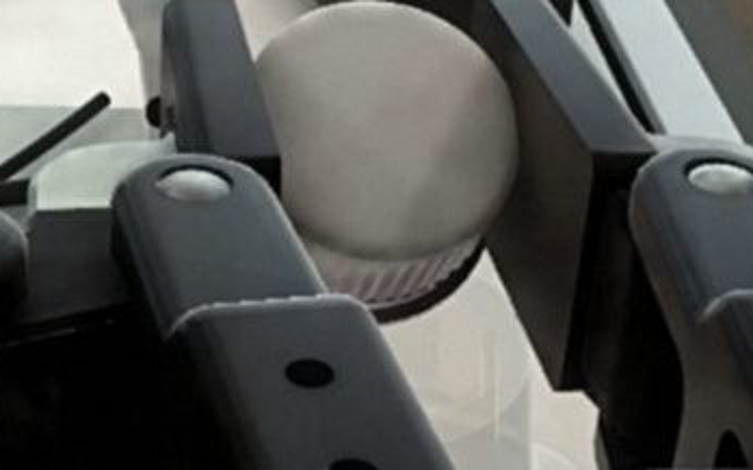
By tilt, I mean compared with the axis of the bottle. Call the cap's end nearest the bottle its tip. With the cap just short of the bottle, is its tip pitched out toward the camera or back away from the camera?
Back away from the camera
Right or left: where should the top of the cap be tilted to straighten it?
left
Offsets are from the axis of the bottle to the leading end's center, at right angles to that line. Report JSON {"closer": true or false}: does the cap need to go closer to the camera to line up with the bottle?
{"closer": true}
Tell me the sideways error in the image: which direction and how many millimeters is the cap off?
Left, 3.2 mm
